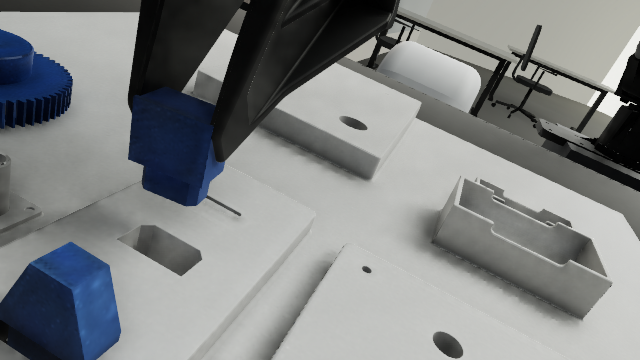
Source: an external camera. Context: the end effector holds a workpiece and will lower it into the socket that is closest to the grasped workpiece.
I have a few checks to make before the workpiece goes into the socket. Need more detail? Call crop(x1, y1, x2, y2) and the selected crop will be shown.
crop(40, 90, 290, 340)
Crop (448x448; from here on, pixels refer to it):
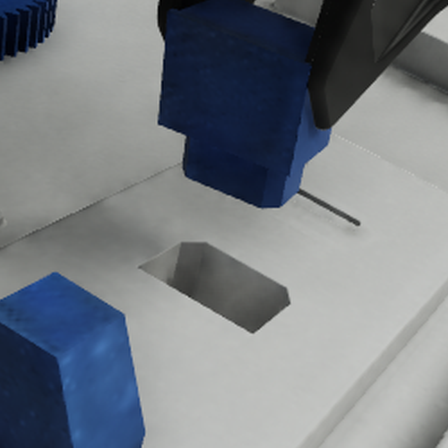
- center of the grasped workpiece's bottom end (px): (237, 182)
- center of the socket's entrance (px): (221, 281)
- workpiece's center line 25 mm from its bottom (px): (260, 31)
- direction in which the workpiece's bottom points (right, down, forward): [-0.28, 0.84, 0.47]
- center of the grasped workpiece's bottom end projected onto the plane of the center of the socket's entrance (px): (223, 242)
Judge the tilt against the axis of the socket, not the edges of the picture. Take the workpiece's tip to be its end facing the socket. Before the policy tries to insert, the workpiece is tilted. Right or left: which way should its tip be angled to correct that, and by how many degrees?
Left, 4 degrees
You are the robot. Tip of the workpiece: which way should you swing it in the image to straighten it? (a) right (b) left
b
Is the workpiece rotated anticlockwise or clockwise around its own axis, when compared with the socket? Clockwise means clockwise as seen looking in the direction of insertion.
anticlockwise
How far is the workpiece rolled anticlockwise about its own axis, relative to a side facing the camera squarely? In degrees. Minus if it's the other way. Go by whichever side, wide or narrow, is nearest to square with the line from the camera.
-27
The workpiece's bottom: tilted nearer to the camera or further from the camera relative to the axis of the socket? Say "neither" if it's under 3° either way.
neither
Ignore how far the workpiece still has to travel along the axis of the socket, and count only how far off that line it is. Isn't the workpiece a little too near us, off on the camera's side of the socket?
No
